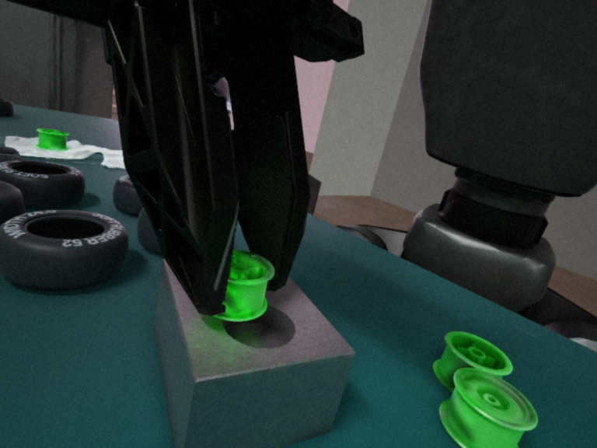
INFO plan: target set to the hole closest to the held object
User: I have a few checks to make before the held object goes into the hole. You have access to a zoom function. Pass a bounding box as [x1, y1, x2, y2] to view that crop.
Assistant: [140, 238, 350, 448]
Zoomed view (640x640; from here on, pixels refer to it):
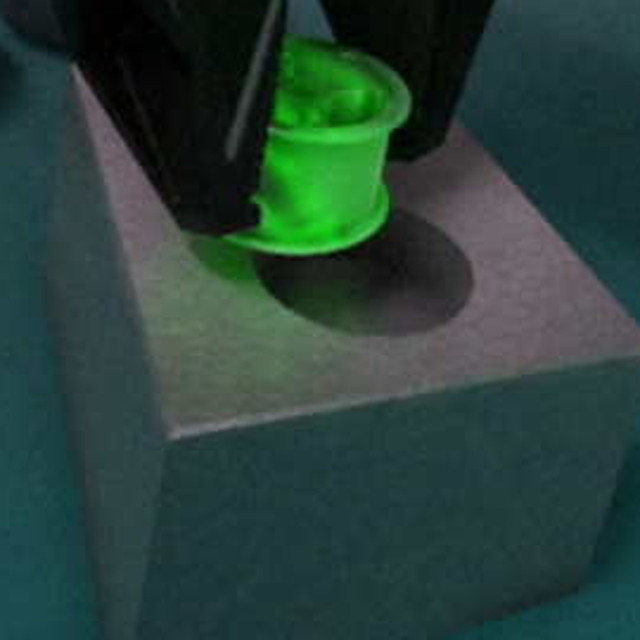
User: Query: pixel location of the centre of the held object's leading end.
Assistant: (286, 192)
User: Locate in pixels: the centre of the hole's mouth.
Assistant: (364, 261)
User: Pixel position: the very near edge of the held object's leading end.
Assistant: (268, 254)
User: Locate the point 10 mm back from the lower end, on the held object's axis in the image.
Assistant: (302, 103)
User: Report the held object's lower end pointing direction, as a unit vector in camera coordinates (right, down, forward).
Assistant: [-0.22, 0.92, 0.32]
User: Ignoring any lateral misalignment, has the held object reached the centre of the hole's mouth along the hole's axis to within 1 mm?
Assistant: No
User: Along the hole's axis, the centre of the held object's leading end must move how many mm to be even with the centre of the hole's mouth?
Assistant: 3.4 mm
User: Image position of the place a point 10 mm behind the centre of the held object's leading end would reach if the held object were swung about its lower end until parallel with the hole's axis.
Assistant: (303, 102)
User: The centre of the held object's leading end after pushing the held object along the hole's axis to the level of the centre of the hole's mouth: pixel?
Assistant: (280, 221)
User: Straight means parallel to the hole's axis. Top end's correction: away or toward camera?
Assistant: away
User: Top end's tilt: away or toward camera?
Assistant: toward
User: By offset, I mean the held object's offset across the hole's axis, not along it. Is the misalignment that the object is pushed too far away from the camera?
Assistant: Yes
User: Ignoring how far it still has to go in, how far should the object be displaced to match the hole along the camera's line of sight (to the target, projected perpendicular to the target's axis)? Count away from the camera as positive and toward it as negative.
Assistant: -4.2 mm
